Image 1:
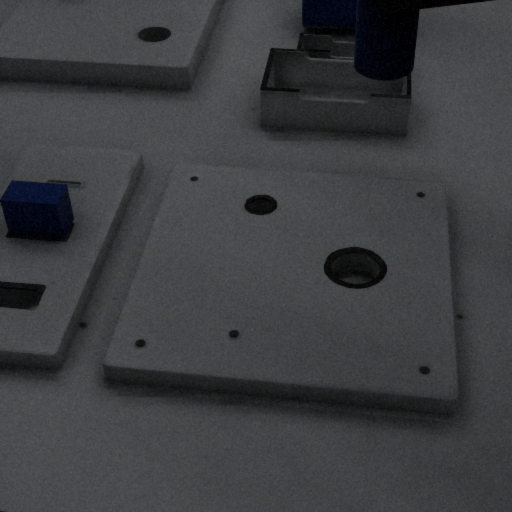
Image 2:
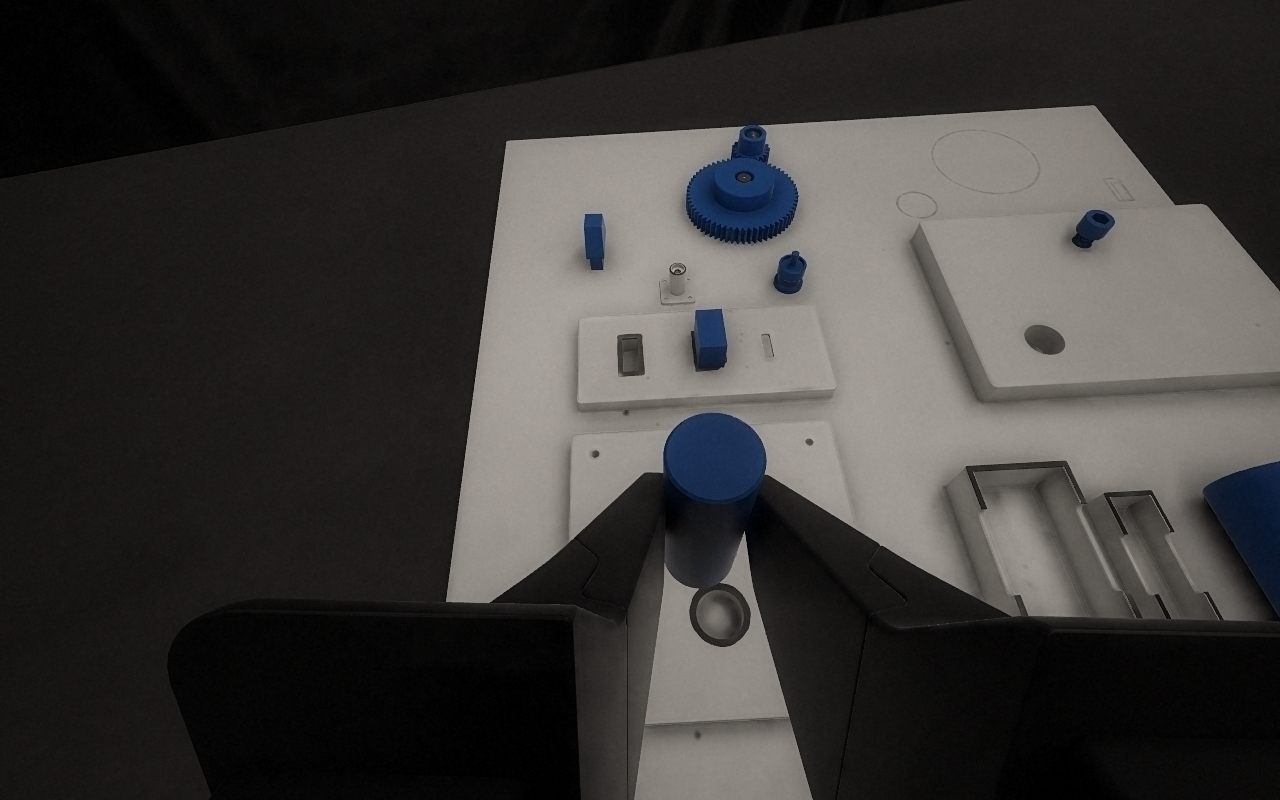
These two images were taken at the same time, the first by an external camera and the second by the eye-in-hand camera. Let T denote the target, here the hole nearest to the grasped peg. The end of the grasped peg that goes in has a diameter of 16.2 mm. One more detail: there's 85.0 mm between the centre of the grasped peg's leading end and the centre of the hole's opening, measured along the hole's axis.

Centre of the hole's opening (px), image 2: (720, 613)
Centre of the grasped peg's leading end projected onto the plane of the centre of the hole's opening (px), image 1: (361, 291)
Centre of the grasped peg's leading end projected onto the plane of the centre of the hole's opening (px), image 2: (686, 623)
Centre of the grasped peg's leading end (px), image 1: (383, 67)
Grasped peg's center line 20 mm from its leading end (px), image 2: (703, 522)
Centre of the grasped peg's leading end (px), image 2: (698, 553)
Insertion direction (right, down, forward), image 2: [0.04, 0.53, 0.85]
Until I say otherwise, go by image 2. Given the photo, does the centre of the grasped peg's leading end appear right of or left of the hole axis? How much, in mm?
Left, 12.1 mm
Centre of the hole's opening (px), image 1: (355, 267)
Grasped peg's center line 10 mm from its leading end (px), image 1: (386, 33)
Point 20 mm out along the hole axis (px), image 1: (359, 223)
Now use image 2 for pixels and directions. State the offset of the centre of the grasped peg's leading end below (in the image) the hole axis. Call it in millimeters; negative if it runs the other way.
+3.2
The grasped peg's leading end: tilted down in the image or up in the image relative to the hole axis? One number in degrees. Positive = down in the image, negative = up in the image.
+1
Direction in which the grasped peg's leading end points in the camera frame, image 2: [0.04, 0.54, 0.84]
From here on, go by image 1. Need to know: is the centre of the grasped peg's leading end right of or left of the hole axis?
Right
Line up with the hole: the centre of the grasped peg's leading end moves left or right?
Left
